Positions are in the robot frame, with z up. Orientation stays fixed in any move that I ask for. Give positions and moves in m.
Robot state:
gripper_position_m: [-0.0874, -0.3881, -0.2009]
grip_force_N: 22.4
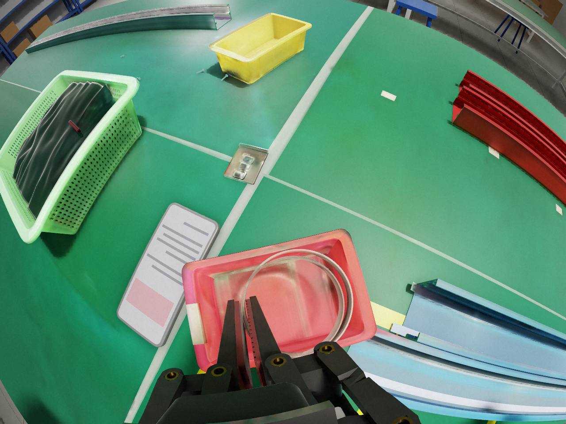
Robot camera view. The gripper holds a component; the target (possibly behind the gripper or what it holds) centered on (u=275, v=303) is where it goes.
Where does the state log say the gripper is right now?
[-0.0874, -0.3881, -0.2009]
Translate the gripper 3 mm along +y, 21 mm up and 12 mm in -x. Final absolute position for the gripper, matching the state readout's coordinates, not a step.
[-0.0994, -0.3851, -0.1799]
